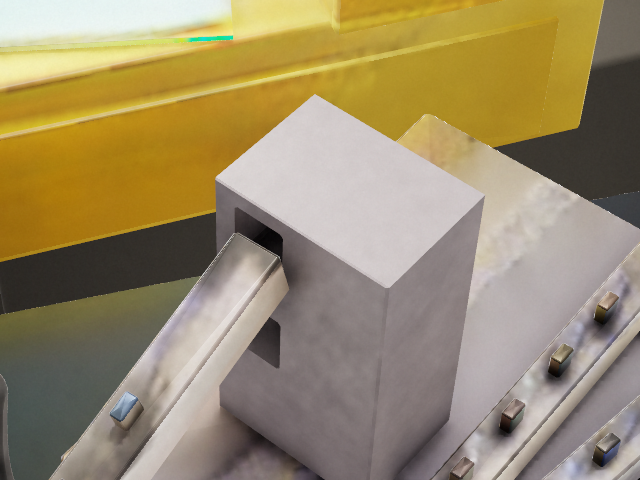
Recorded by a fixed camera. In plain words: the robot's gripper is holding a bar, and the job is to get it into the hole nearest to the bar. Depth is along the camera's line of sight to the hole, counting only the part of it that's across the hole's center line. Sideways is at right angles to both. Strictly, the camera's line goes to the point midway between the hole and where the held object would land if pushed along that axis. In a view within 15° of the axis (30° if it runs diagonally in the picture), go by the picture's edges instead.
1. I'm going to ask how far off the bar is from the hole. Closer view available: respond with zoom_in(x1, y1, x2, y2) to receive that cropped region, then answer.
zoom_in(0, 120, 360, 480)
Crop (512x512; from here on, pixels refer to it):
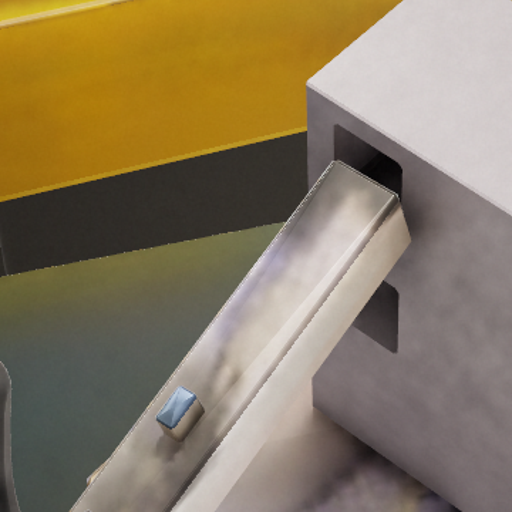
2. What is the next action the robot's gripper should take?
Swing the bar's back end 11° toward the top of the picture and 14° nearer to the camera, pivoting on its leading end. Roll it 2° anticlockwise, as seen from its back end. Shift the bar 3 mm toward the top of the picture and 4 mm further from the camera. Then slide it straight in.
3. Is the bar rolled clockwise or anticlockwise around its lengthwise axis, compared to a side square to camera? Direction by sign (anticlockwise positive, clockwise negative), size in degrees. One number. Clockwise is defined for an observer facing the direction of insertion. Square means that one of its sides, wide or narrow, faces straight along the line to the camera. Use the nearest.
21
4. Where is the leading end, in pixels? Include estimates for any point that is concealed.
(375, 197)
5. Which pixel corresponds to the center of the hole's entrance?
(367, 181)
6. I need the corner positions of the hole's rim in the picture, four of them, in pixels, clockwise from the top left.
(333, 121), (402, 165), (400, 239), (334, 195)
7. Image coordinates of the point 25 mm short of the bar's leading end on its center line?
(301, 298)
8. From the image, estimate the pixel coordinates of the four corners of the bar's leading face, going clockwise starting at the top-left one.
(334, 155), (401, 194), (415, 239), (350, 200)
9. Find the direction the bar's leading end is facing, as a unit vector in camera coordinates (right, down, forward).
[0.56, -0.77, 0.30]
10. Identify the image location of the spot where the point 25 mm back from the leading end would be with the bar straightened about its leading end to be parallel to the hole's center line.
(290, 273)
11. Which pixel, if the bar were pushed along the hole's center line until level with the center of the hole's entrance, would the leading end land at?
(386, 187)
